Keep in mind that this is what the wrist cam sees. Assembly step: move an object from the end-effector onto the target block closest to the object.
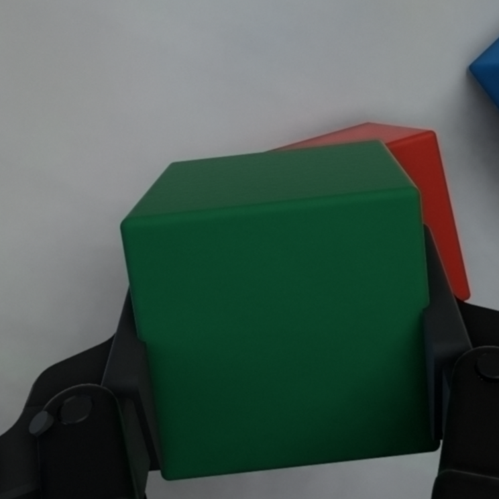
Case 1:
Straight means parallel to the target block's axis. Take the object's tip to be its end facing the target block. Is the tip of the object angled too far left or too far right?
Too far right

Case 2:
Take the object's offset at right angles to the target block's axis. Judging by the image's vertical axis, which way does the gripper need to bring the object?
Down

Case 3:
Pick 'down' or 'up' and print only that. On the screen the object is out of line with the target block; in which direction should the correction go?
down

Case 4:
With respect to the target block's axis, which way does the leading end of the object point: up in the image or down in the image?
Up

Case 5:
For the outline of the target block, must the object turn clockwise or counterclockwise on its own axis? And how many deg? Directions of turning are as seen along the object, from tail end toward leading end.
Counterclockwise, 7°
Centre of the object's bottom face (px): [287, 249]
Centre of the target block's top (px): [373, 243]
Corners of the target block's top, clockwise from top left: [262, 180], [437, 128], [474, 299], [309, 360]
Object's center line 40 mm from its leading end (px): [286, 318]
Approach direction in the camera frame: [-0.27, -0.09, 0.96]
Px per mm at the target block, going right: 3.5
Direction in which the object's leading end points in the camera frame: [-0.02, -0.19, 0.98]
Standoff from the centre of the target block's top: 12 mm
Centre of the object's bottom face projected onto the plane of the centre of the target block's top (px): [275, 238]
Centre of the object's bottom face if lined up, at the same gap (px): [391, 253]
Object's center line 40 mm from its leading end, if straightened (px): [342, 296]
